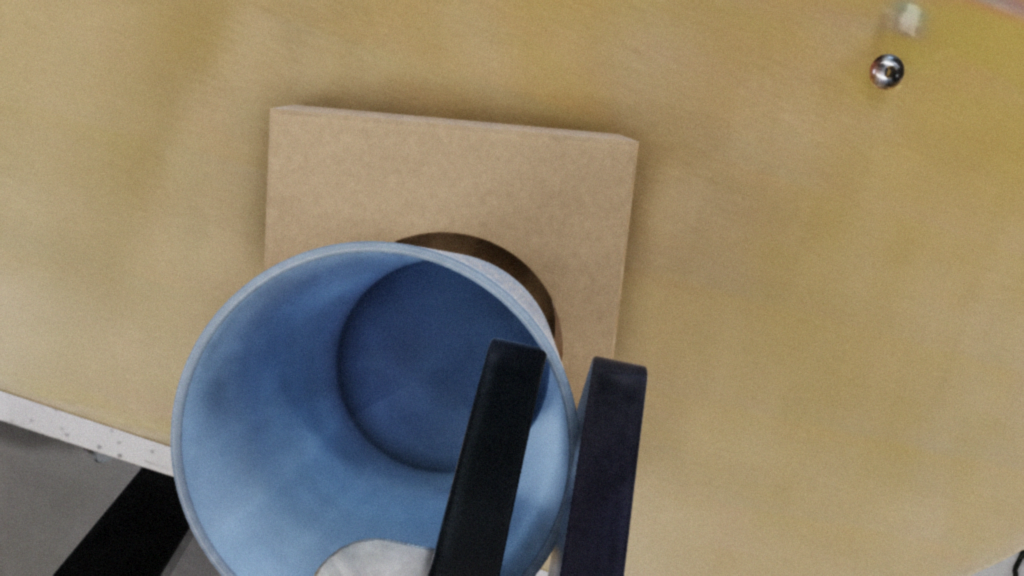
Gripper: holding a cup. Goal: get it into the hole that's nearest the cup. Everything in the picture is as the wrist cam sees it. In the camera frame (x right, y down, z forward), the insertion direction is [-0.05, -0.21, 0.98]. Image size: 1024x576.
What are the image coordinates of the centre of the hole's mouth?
[443, 350]
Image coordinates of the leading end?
[443, 364]
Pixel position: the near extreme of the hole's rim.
[453, 232]
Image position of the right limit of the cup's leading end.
[556, 375]
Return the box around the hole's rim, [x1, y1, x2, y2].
[322, 232, 561, 462]
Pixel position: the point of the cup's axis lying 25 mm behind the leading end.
[423, 388]
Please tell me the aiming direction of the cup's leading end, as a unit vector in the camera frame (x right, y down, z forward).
[0.06, -0.07, 1.00]
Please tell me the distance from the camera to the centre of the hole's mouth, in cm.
18.6 cm
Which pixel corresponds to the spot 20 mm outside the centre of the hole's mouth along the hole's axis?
[440, 382]
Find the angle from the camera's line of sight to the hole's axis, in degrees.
16
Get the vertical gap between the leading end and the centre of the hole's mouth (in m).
0.0089
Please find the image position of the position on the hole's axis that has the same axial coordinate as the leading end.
[442, 363]
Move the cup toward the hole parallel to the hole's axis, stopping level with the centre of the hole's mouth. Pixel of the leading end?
[445, 351]
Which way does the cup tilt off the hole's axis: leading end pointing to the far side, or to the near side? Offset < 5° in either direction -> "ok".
Far side
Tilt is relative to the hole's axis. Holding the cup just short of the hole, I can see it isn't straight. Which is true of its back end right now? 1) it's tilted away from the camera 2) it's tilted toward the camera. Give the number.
2
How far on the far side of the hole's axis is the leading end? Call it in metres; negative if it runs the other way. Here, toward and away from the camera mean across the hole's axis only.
0.0001
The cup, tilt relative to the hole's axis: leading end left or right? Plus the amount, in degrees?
7° right
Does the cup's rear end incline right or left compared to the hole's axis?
Left
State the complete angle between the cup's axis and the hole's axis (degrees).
10
